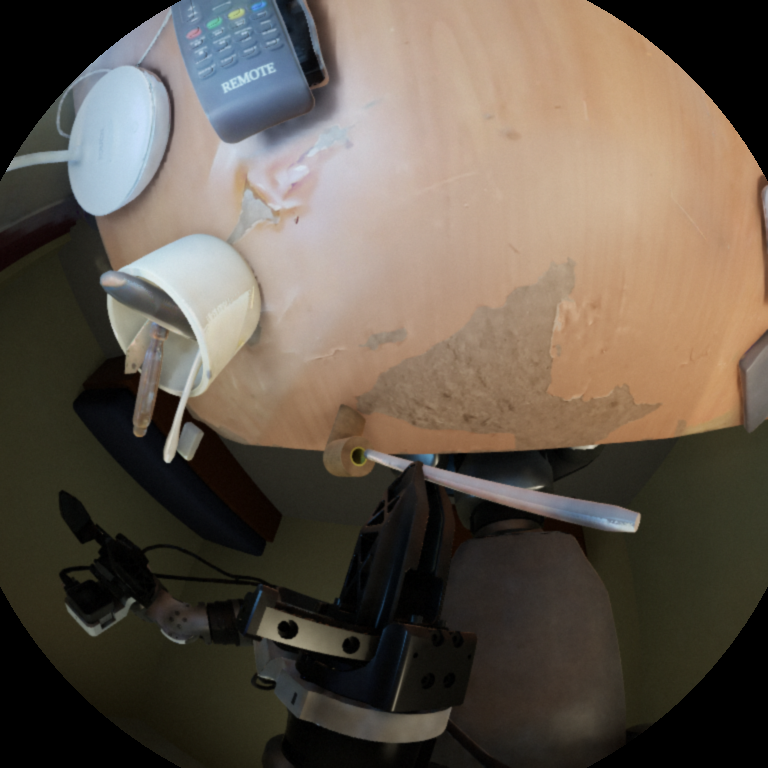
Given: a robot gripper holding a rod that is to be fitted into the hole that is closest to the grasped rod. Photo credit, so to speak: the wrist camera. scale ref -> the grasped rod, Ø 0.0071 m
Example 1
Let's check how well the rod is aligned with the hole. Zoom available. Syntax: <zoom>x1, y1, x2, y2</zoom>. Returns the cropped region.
<zoom>300, 380, 400, 480</zoom>
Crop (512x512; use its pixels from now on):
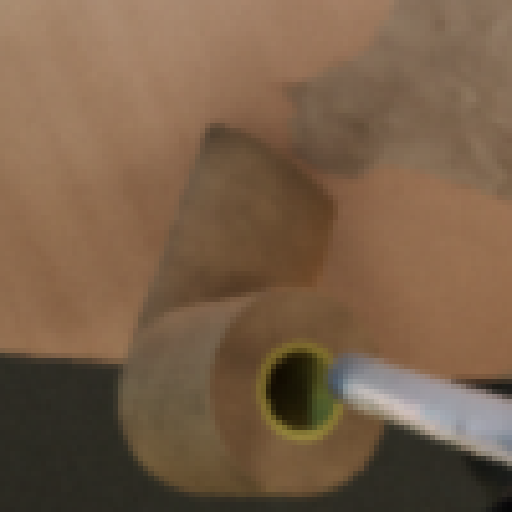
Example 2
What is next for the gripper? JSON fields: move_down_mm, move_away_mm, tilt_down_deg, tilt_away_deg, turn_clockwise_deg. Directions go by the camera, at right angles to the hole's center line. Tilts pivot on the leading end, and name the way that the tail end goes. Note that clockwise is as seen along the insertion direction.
{"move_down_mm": 1.1, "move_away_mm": -6.2, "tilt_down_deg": -10, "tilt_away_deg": 11, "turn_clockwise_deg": 0}
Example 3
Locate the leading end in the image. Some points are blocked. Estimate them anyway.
[350, 378]
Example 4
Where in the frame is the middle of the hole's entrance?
[302, 391]
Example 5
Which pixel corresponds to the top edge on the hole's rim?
[297, 350]
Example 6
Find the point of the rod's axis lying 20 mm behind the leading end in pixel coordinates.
[410, 398]
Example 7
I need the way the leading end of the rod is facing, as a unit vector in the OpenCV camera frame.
[-0.42, 0.09, 0.90]
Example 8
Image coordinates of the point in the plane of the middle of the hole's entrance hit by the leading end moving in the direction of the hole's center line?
[340, 379]
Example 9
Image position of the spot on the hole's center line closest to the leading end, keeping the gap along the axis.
[312, 390]
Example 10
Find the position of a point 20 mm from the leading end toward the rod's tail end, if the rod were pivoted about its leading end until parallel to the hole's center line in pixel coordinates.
[436, 369]
